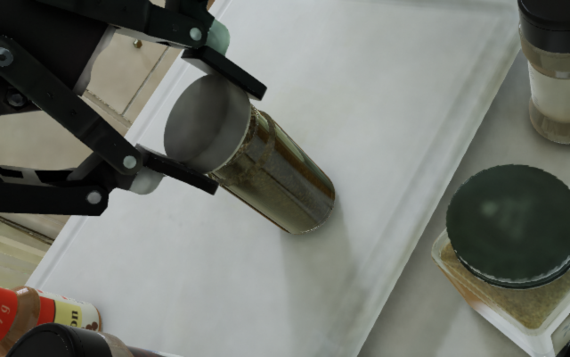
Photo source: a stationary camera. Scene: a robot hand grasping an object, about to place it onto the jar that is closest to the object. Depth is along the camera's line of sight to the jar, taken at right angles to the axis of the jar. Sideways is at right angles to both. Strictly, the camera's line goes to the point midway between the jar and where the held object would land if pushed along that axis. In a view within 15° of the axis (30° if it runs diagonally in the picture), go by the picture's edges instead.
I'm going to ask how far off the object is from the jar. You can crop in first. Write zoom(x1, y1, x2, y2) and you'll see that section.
zoom(170, 80, 330, 240)
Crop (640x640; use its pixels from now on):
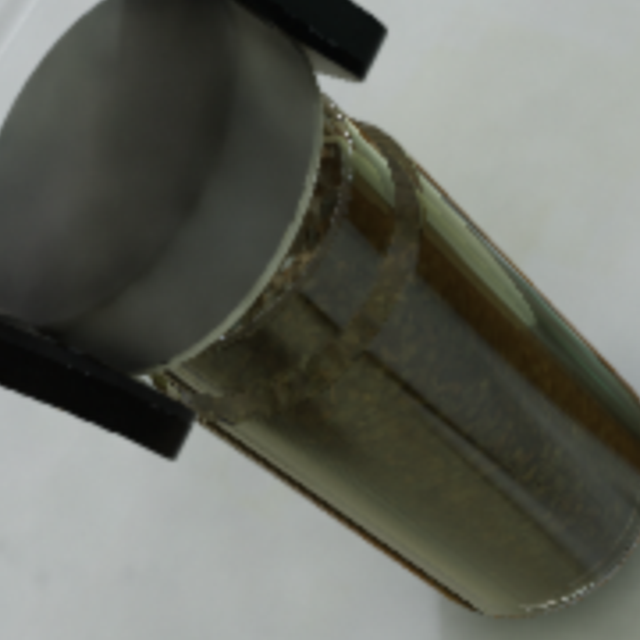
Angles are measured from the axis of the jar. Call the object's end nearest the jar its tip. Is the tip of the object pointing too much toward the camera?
Yes
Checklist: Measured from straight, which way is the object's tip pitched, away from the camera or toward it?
The tip is pitched 5° toward the camera.
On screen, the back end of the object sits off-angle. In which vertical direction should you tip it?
Up
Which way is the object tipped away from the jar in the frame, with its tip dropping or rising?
rising
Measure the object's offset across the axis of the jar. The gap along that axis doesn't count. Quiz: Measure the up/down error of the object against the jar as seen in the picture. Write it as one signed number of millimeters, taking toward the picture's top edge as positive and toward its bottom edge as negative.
-1 mm
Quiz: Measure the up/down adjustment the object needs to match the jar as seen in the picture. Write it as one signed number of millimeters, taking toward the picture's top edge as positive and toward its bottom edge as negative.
+1 mm
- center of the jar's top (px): x=215, y=214
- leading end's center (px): x=183, y=197
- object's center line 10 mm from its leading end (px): x=119, y=161
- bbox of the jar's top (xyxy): [87, 75, 354, 361]
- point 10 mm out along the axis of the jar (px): x=164, y=170
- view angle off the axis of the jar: 50°
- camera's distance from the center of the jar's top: 22.1 cm
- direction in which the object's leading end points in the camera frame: [0.62, 0.34, 0.70]
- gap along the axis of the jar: 6 mm
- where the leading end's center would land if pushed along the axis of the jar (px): x=212, y=221
